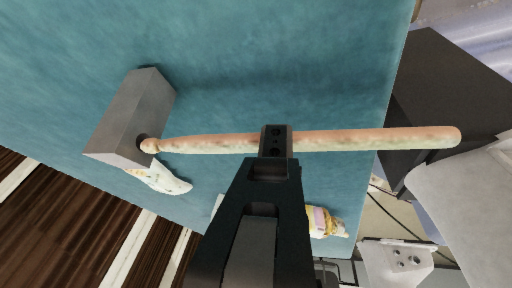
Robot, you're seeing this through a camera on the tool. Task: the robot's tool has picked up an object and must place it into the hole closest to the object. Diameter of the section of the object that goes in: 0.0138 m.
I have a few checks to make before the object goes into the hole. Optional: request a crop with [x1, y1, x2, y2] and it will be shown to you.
[90, 90, 190, 190]
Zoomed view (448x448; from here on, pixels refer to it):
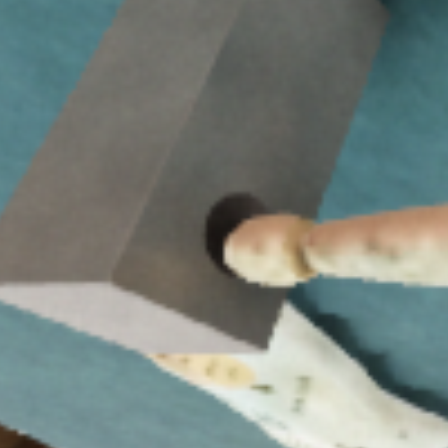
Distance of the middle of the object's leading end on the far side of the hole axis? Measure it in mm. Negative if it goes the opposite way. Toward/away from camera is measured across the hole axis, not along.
-5
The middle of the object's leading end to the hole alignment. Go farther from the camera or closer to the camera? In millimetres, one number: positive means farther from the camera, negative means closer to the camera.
5
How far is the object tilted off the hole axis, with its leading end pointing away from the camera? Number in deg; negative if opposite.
-5
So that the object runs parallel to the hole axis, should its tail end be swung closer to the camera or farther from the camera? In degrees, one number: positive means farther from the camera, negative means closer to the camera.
-5
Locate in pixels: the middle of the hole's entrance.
x=242, y=235
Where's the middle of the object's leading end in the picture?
x=230, y=251
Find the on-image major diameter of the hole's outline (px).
85
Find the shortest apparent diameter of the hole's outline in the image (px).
72
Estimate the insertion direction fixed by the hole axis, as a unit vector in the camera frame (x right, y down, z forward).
[-0.98, 0.02, 0.22]
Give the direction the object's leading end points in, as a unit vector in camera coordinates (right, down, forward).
[-0.99, 0.03, 0.14]
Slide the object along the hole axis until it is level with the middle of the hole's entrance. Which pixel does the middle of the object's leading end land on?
x=221, y=251
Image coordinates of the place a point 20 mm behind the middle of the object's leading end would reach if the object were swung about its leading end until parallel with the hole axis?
x=318, y=248
